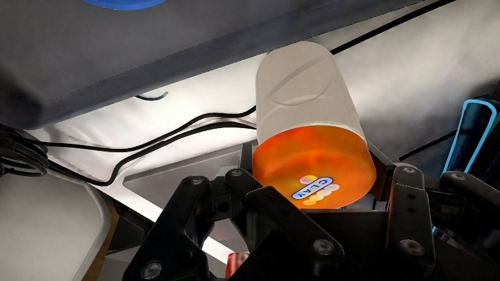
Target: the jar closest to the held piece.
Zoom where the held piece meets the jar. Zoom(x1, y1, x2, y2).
zoom(200, 10, 400, 210)
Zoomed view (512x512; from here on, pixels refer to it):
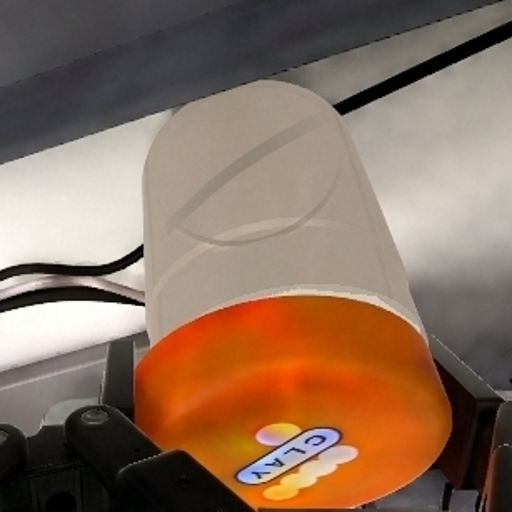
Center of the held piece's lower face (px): (274, 392)
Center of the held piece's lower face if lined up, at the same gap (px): (288, 389)
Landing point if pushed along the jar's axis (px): (272, 381)
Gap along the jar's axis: 3 mm

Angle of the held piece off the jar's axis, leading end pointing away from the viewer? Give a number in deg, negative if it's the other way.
-0.8

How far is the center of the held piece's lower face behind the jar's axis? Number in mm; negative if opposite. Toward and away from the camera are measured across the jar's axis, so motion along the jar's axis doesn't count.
0
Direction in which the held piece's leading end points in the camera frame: [-0.01, -0.78, 0.63]
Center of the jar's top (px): (286, 378)
